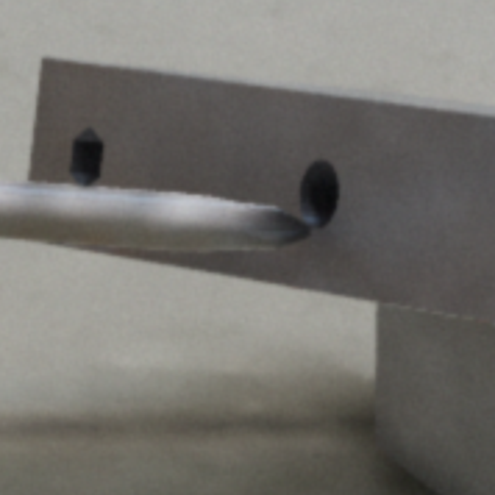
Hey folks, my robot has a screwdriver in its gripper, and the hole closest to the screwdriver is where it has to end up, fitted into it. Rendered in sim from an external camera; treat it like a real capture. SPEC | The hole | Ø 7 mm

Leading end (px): (309, 231)
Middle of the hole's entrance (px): (319, 194)
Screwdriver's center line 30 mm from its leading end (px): (50, 211)
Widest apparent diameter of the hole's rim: 70 px
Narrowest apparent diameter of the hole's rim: 39 px
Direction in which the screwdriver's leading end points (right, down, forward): [0.85, 0.08, 0.51]
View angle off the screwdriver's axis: 58°

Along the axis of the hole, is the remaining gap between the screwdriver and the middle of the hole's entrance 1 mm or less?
Yes
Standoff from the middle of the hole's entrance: 0.4 mm
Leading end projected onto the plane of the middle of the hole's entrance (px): (312, 232)
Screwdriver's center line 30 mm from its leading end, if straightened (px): (55, 208)

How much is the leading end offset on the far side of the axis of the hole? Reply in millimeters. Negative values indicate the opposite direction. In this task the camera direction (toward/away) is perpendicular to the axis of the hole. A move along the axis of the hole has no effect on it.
0.5

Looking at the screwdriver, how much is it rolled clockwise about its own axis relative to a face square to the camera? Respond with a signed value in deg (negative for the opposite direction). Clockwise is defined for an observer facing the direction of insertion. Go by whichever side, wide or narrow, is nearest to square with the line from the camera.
-2

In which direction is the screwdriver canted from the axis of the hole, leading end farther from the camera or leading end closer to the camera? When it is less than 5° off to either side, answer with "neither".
neither
